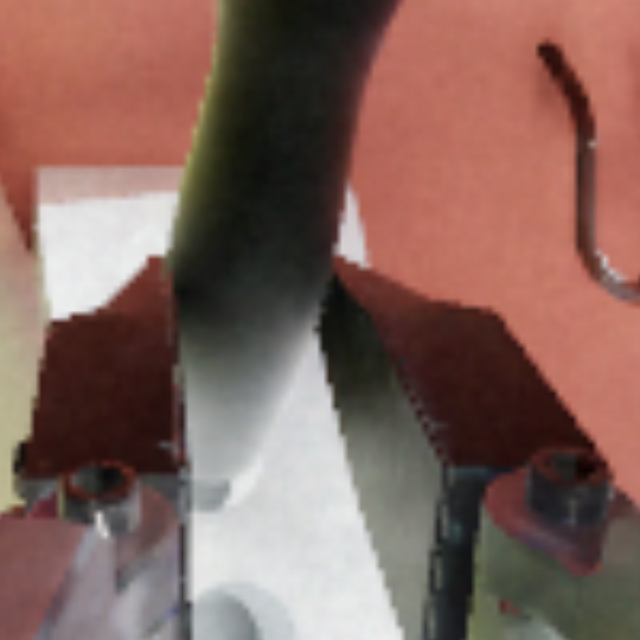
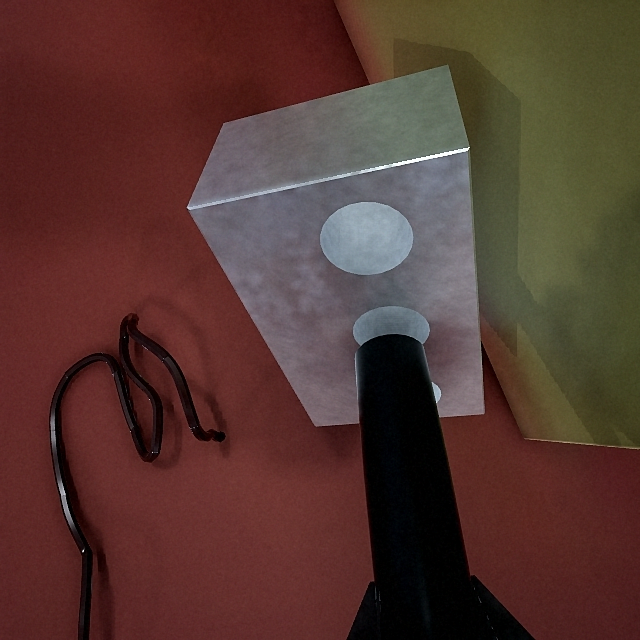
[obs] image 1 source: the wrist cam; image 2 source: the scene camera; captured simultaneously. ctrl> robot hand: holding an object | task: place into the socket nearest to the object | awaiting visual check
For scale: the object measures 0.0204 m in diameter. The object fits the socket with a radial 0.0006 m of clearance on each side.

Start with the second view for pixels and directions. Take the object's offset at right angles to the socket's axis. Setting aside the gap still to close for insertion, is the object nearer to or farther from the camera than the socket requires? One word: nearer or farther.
farther
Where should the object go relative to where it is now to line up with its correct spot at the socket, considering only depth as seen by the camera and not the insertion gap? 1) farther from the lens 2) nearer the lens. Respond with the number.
2
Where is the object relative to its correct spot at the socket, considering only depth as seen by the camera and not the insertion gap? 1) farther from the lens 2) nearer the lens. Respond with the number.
1
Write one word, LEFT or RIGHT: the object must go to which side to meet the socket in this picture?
RIGHT
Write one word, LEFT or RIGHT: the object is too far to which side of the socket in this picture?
LEFT
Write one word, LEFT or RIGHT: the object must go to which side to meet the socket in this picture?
RIGHT
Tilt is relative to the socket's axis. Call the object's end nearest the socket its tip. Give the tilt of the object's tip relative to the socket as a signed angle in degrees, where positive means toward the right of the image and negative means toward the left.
-6°
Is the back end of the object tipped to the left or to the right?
right
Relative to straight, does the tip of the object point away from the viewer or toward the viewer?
toward
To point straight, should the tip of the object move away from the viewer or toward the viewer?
away
